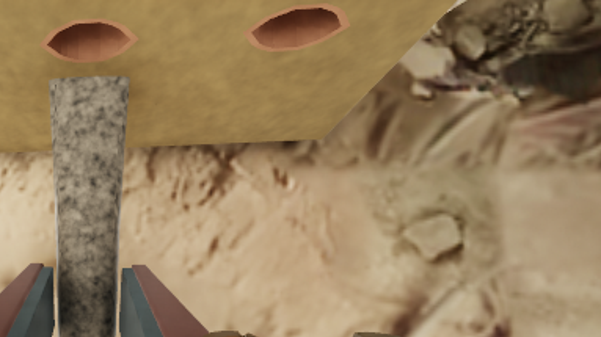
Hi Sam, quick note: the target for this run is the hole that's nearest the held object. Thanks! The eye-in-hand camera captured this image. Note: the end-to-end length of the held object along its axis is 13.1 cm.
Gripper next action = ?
Tilt the held object's rear end 9° nearer to the camera, pivoting on its leading end. Shift the held object 4.0 mm further from the camera. Then slide it straight in.
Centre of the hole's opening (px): (88, 42)
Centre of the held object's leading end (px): (88, 78)
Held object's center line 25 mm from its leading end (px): (88, 166)
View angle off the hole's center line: 47°
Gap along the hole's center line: 15.1 mm
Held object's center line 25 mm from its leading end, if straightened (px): (89, 159)
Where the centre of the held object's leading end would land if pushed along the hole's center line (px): (88, 30)
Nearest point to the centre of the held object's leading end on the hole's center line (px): (88, 88)
